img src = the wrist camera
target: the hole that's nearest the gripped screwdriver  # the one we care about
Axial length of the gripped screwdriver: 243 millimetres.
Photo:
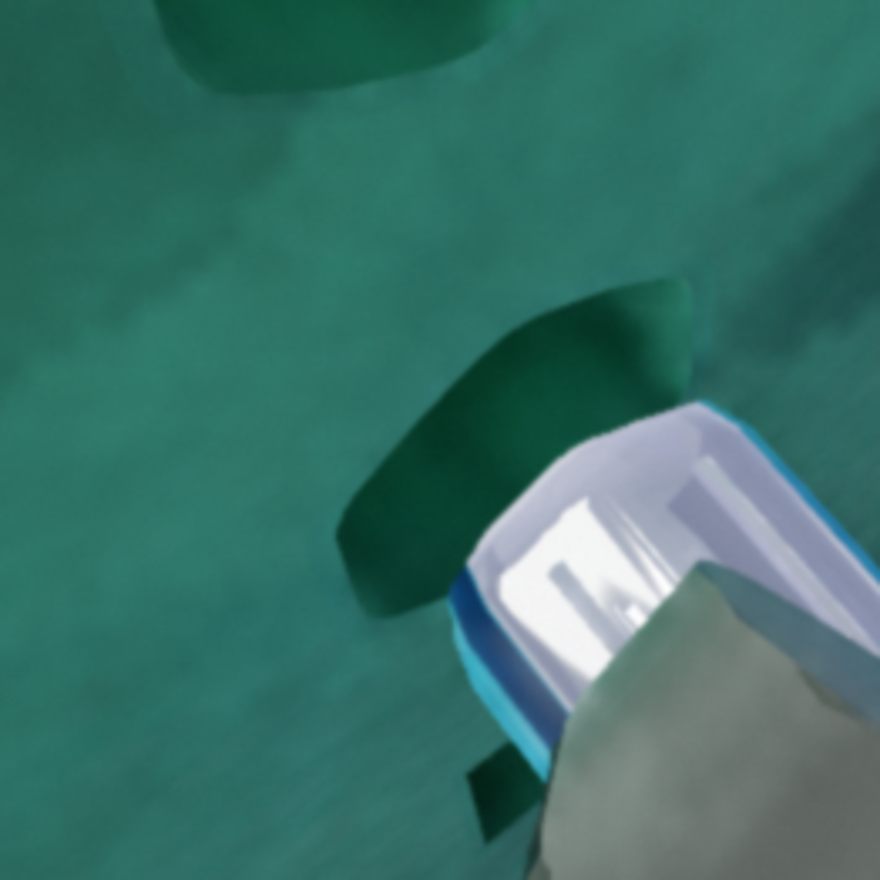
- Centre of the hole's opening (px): (528, 450)
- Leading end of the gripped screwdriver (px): (565, 500)
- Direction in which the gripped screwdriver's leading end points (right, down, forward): [-0.63, -0.67, 0.40]
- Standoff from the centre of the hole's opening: 4.4 mm
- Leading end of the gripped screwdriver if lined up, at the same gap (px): (571, 498)
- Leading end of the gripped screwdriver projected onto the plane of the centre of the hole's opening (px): (522, 452)
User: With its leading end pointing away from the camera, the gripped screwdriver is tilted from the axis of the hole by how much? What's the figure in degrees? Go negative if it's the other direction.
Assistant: -3.5
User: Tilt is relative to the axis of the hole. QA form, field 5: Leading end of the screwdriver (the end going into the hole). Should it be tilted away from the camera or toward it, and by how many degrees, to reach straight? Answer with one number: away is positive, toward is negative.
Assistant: 3.5°
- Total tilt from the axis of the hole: 4.0°
